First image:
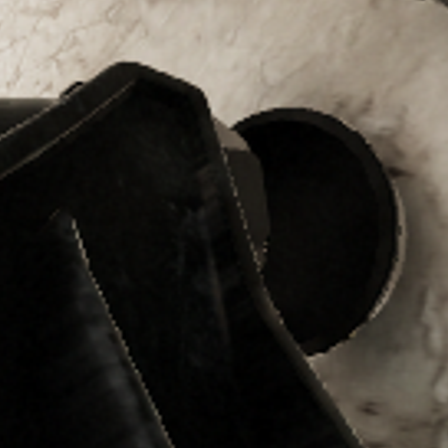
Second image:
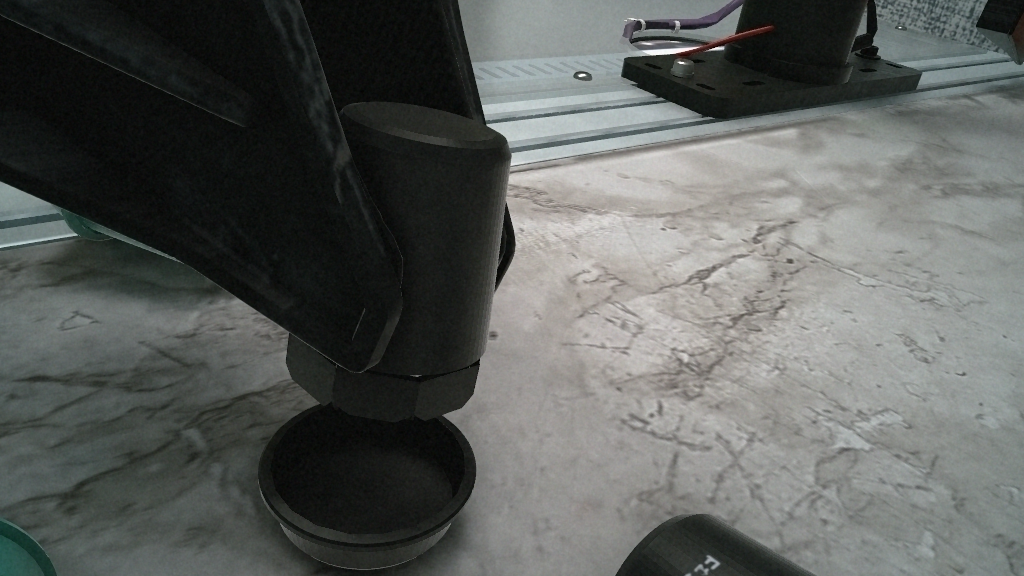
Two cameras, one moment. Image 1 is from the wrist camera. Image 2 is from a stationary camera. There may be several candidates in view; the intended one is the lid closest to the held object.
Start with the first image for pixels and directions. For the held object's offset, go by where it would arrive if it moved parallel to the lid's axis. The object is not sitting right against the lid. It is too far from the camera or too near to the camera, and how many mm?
Too far from the camera, by 2 mm.

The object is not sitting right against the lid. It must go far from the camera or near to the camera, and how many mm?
Near to the camera, by 2 mm.

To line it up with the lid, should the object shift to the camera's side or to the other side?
the camera's side

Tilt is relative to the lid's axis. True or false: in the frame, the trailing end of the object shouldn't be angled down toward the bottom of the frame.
True

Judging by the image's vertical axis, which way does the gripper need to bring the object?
Up

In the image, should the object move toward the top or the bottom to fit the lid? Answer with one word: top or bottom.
top

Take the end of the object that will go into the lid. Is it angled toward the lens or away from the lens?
Toward the lens

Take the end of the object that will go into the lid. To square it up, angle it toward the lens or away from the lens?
Away from the lens

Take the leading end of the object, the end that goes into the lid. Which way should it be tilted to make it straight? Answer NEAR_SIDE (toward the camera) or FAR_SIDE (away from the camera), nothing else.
FAR_SIDE
